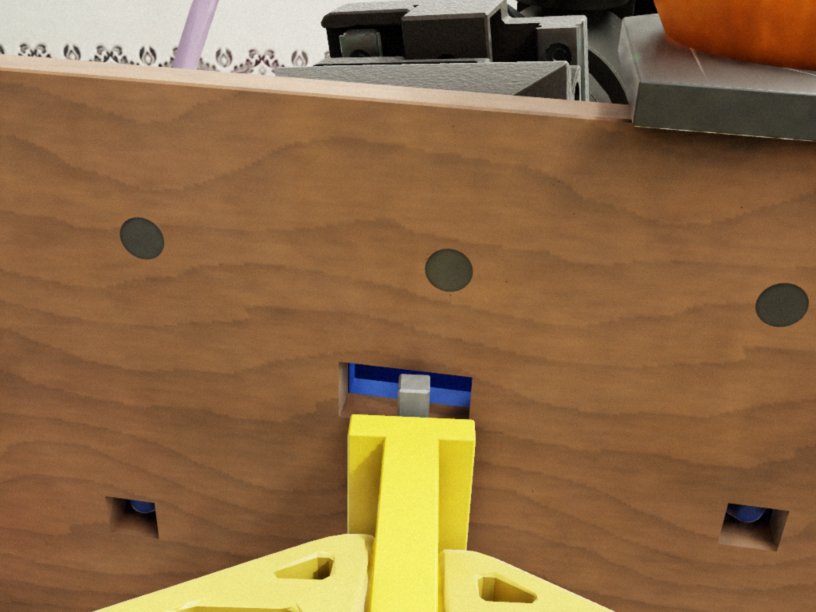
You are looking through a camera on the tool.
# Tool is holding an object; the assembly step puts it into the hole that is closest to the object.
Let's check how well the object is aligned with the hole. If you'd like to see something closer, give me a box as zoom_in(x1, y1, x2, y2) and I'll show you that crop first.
zoom_in(210, 182, 640, 612)
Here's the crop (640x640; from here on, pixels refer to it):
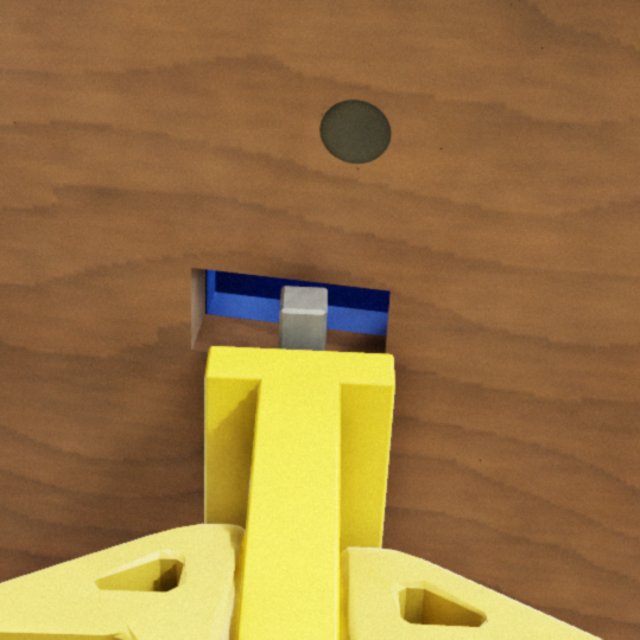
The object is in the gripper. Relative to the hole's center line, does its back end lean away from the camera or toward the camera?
Toward
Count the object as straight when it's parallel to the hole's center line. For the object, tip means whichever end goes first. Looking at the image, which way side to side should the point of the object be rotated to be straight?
Right
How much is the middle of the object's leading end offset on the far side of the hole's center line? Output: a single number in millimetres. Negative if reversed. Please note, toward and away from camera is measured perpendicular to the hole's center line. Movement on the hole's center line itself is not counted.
+1.2
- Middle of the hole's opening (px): (288, 320)
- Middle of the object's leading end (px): (301, 360)
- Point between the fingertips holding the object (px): (289, 611)
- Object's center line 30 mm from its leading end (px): (289, 613)
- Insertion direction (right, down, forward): [0.16, -0.48, 0.86]
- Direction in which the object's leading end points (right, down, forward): [0.03, -0.49, 0.87]
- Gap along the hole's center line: 3.6 mm
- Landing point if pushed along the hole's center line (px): (307, 337)
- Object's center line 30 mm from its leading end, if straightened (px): (236, 610)
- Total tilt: 7°
